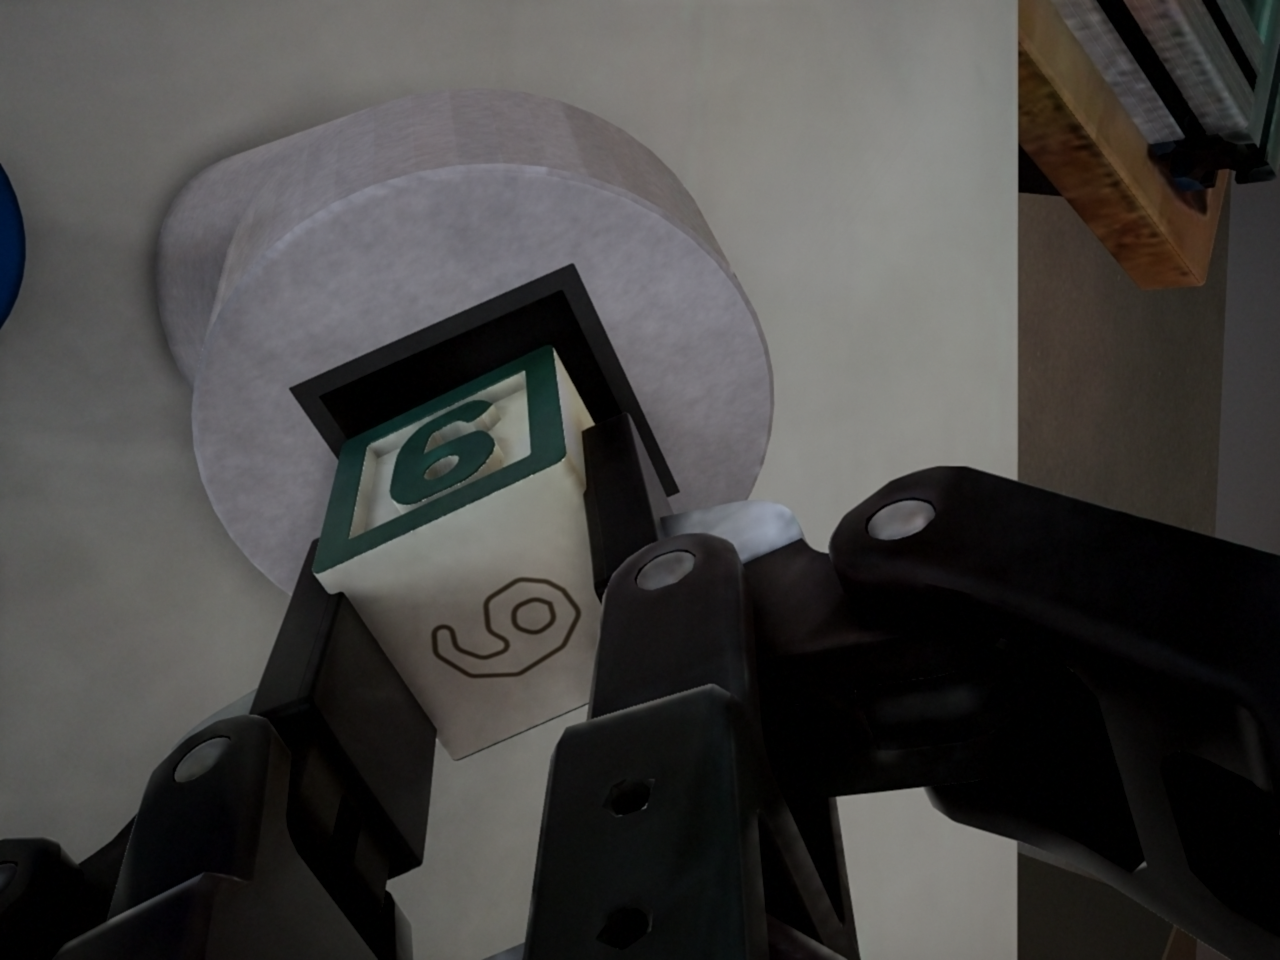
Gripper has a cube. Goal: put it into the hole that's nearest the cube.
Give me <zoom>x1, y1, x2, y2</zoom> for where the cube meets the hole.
<zoom>130, 90, 790, 750</zoom>
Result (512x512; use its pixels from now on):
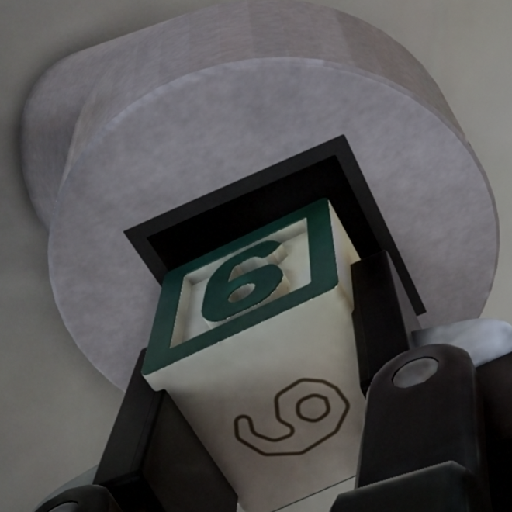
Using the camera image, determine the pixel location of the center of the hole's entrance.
[284, 274]
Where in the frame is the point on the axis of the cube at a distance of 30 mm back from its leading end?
[292, 412]
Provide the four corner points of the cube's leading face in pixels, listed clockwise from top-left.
[163, 273], [327, 195], [403, 337], [253, 405]
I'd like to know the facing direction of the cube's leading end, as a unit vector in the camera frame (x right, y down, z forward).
[-0.12, -0.49, 0.86]
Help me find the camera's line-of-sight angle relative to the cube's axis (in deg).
29 degrees
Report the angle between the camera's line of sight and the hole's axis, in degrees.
34 degrees
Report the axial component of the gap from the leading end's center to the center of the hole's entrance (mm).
4 mm
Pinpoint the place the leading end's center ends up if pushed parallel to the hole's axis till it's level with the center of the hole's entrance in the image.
[286, 293]
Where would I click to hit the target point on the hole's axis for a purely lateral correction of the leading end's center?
[286, 287]
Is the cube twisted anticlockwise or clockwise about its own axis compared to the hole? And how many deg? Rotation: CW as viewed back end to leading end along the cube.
anticlockwise, 2 degrees
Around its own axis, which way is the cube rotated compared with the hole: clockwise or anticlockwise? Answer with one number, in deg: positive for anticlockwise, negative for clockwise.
2
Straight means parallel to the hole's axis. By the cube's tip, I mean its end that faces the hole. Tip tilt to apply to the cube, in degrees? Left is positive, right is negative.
+3°
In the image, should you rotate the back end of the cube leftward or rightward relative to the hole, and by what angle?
Rightward, 3°
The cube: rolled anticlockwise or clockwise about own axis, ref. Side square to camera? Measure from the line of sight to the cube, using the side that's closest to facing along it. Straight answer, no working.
anticlockwise
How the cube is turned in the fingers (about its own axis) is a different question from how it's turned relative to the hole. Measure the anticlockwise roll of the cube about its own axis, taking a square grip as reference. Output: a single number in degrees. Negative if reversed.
2
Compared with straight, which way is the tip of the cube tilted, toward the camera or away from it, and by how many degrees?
Away from the camera, 7°
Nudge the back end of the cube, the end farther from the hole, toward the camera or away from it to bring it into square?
Away from it
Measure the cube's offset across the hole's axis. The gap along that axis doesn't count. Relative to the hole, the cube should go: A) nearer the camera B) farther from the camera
A
